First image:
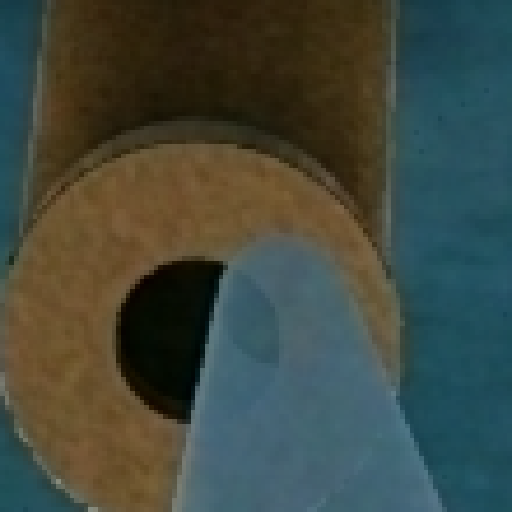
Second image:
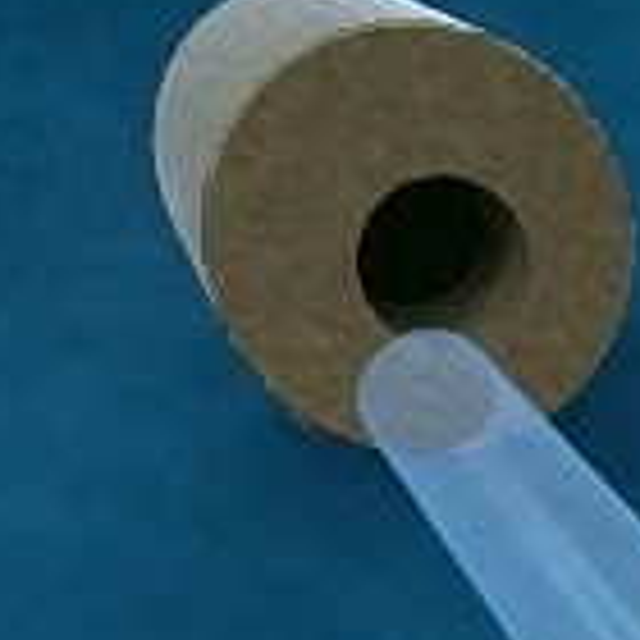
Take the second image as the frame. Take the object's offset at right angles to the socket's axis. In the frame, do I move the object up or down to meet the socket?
up
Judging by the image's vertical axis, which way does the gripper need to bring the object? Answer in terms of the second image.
Up
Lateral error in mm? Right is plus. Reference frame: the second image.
-6 mm
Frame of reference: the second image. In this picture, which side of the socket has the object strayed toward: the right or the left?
It has strayed toward the left.
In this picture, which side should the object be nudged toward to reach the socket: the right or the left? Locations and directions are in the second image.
It should be nudged toward the right.
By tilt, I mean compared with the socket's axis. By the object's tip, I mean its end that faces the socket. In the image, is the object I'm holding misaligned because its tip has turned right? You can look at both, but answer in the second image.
No
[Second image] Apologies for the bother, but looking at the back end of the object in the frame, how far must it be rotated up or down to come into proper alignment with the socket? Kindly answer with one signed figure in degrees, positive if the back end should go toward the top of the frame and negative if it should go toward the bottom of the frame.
+3°
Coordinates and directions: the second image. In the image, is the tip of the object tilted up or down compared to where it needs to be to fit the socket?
up
